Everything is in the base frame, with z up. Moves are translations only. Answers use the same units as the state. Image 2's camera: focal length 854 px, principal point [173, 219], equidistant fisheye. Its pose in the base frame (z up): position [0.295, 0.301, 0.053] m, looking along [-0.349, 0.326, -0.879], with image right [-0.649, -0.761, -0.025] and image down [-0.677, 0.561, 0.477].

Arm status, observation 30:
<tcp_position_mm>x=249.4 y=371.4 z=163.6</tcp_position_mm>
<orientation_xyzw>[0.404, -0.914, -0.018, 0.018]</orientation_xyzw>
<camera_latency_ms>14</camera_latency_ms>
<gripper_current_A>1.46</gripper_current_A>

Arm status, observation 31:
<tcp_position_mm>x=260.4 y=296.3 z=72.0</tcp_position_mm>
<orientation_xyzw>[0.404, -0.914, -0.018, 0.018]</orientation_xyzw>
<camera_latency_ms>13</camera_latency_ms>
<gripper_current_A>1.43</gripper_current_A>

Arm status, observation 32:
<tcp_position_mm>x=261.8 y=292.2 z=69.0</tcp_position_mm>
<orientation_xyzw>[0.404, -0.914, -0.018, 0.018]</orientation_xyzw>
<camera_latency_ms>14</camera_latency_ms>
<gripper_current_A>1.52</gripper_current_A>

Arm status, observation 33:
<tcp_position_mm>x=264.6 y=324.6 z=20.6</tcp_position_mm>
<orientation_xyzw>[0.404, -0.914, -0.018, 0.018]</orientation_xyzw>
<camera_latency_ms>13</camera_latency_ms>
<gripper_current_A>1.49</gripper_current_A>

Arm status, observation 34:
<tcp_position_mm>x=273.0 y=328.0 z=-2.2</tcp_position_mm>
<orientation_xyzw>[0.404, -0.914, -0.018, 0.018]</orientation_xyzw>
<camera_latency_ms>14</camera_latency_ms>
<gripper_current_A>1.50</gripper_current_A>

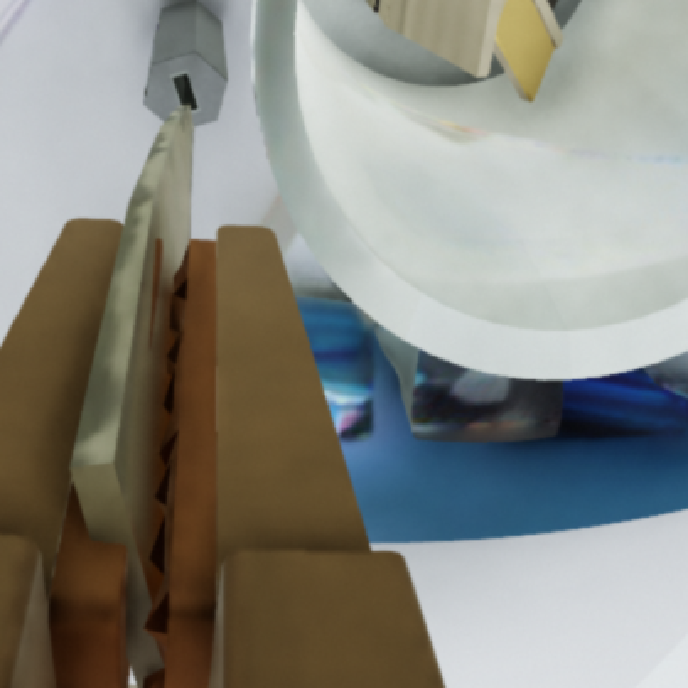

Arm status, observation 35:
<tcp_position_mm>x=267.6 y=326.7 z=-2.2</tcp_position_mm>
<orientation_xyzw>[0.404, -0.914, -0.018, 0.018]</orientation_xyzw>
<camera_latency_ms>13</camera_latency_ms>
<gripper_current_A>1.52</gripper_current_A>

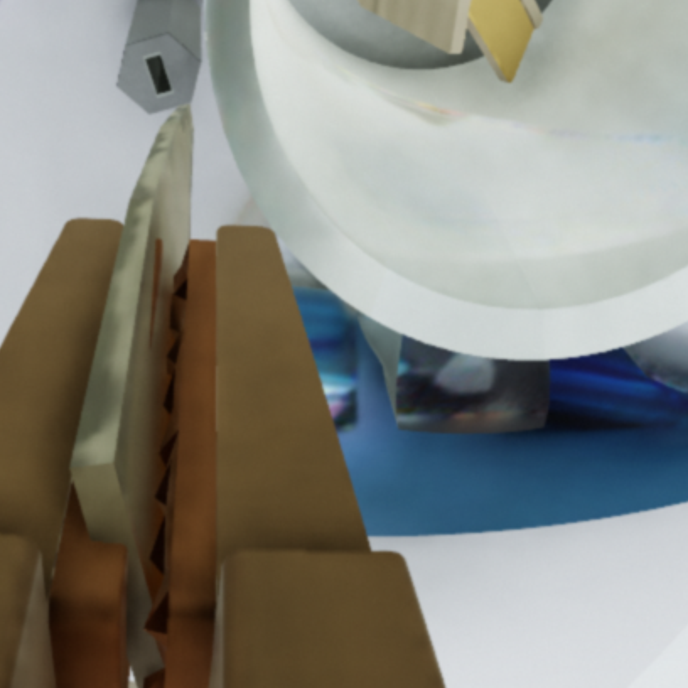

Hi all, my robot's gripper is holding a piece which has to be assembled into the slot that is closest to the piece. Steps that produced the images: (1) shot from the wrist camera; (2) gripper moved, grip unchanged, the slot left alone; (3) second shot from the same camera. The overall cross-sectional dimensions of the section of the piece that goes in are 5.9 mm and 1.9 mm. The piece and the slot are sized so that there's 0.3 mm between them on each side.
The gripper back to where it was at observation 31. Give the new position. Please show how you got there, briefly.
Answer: Now at x=267.6 y=326.7 z=-2.2
Move by x=-7.2 y=-30.4 z=74.2
x: 267.6 - 7.2 = 260.4
y: 326.7 - 30.4 = 296.3
z: -2.2 + 74.2 = 72.0
=> x=260.4 y=296.3 z=72.0
